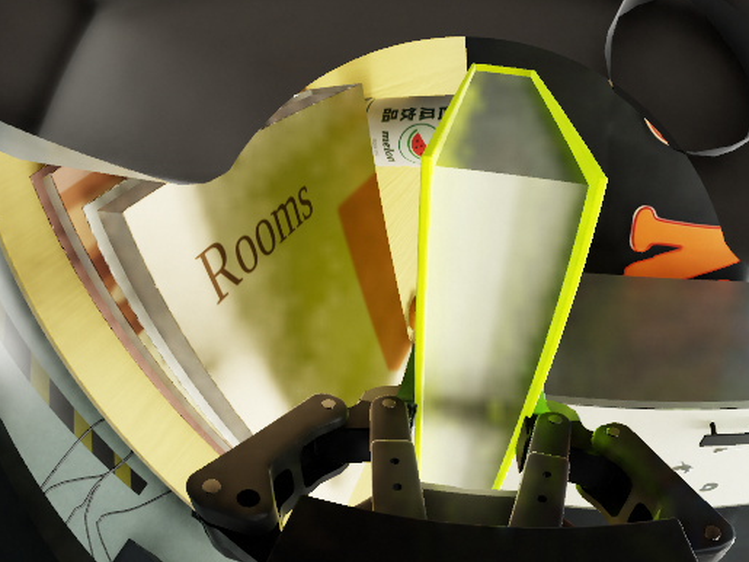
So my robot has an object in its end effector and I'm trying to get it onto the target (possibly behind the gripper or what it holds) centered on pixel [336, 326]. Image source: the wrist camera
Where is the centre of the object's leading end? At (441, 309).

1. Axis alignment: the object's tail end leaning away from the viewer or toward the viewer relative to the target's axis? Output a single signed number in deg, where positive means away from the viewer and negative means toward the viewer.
13

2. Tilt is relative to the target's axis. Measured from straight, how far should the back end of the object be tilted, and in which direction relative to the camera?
13°, toward the camera

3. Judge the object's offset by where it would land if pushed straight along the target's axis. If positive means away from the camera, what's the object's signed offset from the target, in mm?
+8.3 mm

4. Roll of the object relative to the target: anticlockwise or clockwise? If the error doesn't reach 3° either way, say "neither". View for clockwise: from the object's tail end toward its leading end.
neither

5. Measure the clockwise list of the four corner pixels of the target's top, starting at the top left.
(121, 211), (362, 82), (414, 357), (337, 525)

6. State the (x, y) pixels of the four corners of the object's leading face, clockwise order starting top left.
(471, 63), (446, 342), (415, 530), (420, 155)

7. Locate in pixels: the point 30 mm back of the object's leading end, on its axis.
(495, 315)

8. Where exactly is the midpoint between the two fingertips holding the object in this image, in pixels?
(471, 375)

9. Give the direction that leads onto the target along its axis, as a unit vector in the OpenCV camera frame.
[-0.97, -0.06, 0.25]

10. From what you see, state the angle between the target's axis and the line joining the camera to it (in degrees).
60°

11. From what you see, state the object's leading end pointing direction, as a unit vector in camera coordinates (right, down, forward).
[-0.99, -0.12, 0.04]

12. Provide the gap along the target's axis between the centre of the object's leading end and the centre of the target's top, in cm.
5.87 cm

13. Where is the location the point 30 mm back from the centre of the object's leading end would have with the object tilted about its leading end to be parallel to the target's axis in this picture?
(494, 315)

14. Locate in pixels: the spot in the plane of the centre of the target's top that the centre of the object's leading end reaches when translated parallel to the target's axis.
(348, 296)
